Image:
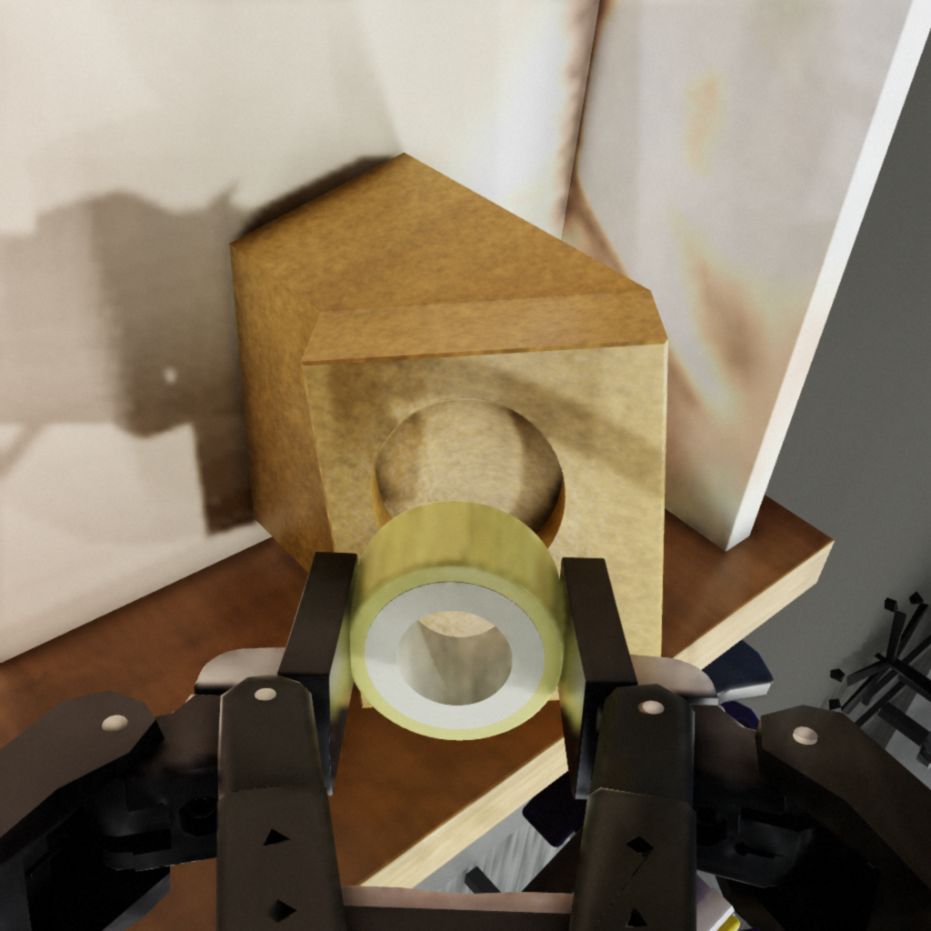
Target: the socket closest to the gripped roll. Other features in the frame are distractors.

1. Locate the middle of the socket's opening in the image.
(467, 498)
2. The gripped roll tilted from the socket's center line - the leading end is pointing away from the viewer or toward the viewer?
Toward
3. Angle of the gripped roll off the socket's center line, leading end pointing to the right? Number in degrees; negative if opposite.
-1
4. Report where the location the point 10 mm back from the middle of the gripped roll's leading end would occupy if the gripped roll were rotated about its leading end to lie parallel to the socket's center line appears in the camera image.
(456, 628)
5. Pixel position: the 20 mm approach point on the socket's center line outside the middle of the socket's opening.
(464, 557)
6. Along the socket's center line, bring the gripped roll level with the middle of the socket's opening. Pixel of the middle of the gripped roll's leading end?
(462, 509)
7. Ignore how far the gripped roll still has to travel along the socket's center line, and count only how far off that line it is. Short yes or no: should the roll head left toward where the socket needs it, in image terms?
No
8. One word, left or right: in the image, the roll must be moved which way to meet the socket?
right
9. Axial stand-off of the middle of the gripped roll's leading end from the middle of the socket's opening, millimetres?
27 mm
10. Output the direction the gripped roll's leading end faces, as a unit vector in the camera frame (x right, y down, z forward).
[0.02, -0.58, 0.82]
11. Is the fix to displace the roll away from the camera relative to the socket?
No
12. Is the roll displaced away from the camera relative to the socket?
Yes
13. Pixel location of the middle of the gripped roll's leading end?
(458, 592)
